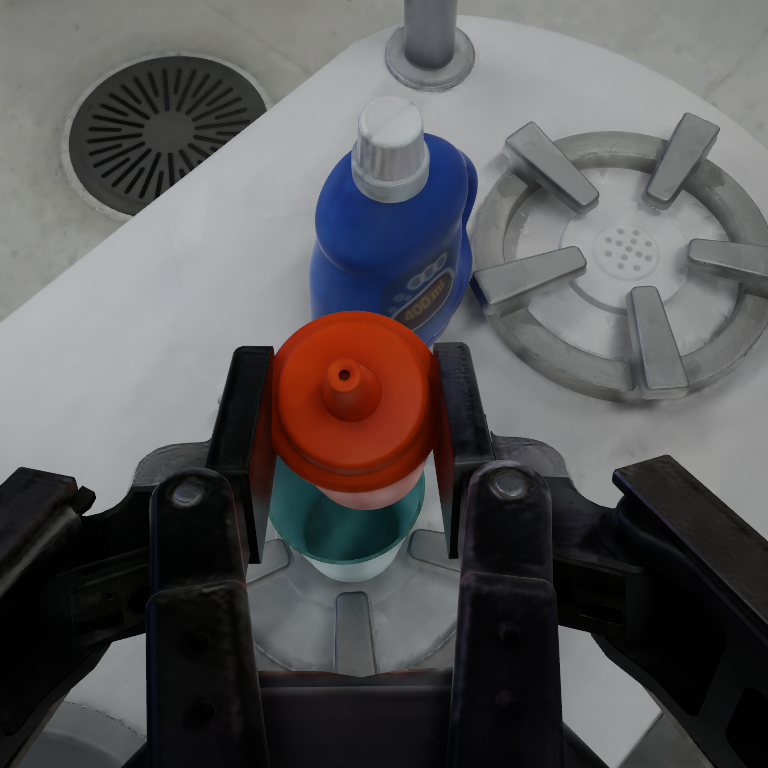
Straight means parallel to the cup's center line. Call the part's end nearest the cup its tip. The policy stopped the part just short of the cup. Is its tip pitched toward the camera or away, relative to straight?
Its tip is pitched away from the camera.
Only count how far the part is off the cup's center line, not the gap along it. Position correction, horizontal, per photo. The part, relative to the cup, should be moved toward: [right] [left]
Left
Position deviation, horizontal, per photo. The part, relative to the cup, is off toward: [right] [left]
Right
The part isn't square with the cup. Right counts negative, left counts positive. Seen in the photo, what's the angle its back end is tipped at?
2°
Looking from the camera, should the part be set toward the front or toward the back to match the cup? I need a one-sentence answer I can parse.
It should be set toward the front.
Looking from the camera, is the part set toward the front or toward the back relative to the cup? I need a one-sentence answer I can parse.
It is set toward the back.
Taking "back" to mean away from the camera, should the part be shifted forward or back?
forward
